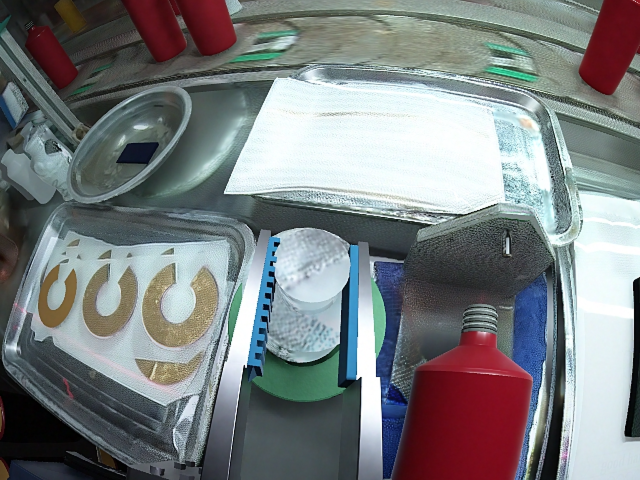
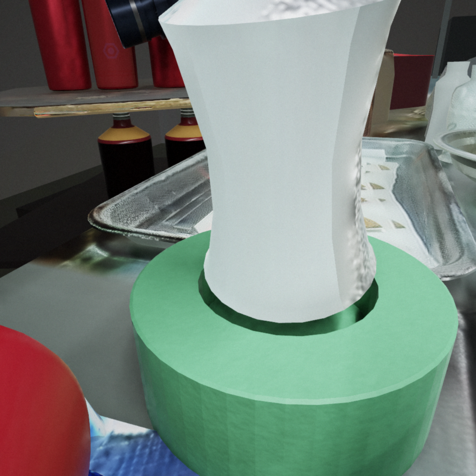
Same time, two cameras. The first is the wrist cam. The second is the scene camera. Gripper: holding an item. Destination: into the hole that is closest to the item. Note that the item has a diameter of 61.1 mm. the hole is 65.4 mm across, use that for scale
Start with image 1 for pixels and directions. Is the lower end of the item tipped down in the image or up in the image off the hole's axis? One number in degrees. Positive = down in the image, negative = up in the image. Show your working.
Lower end at (300, 316)
50 mm back along its center line: (303, 301)
If it were straight, that would be at (282, 295)
The difference has a component of 5.3 px down in the image
At about 1.84 px/mm, that's 5.3 / 1.84 = 2.9 mm
Its top leans asin(2.9 / 50) = 3° that way, so its lower end points up in the image
=> -3

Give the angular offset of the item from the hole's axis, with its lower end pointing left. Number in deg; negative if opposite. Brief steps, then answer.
Lower end at (300, 316)
50 mm back along its center line: (303, 301)
If it were straight, that would be at (282, 295)
The difference has a component of 21.4 px right
At about 1.88 px/mm, that's 21.4 / 1.88 = 11.4 mm
Its top leans asin(11.4 / 50) = 13° that way, so its lower end points left
=> 13

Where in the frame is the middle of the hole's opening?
(303, 320)

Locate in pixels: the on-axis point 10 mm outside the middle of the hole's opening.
(300, 316)

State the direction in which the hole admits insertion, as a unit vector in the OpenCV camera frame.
[0.14, 0.44, 0.89]

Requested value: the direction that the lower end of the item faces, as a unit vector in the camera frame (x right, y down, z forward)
[-0.09, 0.39, 0.91]

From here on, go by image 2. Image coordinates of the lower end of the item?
(287, 256)

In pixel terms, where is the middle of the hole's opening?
(285, 278)

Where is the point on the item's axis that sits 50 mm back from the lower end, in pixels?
(281, 122)

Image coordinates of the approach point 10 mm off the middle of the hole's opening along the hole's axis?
(286, 254)

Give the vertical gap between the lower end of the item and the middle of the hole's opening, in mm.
9.3 mm

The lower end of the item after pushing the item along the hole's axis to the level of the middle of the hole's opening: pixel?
(286, 278)

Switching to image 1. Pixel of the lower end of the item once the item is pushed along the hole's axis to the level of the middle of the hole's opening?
(303, 319)
